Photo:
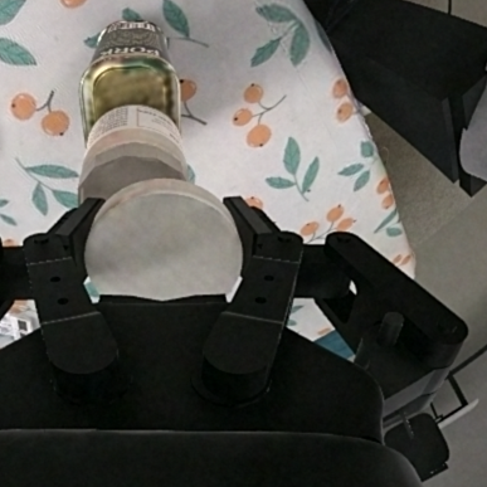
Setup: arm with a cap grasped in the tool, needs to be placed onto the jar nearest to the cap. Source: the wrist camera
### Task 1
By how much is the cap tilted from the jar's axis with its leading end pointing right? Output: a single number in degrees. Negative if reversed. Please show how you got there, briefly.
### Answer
Leading end at (163, 246)
10 mm back along its center line: (163, 261)
If it were straight, that would be at (165, 266)
The difference has a component of 2.1 px left
At about 2.88 px/mm, that's 2.1 / 2.88 = 0.7 mm
Its back end leans asin(0.7 / 10) = 4° that way, so its leading end points right
So: +4
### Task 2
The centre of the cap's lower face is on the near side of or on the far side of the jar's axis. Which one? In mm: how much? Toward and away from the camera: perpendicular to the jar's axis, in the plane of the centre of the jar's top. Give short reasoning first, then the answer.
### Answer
Leading end at (163, 246), jar at (134, 205)
Gap along the axis ≈ 21.7 mm
Pushed straight on, it lands at (160, 209)
Its miss has a component of 5.5 px to the far side
Scale that way ≈ 1.84 px/mm
Offset = 5.5 / 1.84 = 3.0 mm
So: Far side, 3.0 mm
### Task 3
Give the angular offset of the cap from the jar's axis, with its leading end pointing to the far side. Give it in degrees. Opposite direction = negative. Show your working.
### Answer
If it were straight, the cap would be seen about 46° from end-on
It's seen about 31° from end-on
Its back end leans 46 - 31 = 15° to the near side, so its leading end points to the far side
So: +15
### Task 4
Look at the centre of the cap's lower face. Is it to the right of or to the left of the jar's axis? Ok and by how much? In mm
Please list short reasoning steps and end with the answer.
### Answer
Leading end at (163, 246), jar at (134, 205)
Gap along the axis ≈ 21.7 mm
Pushed straight on, it lands at (160, 209)
Its miss has a component of 25.1 px right
Scale that way ≈ 2.42 px/mm
Offset = 25.1 / 2.42 = 10.4 mm
So: Right, 10.4 mm
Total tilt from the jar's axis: 16°
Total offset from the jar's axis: 10.8 mm
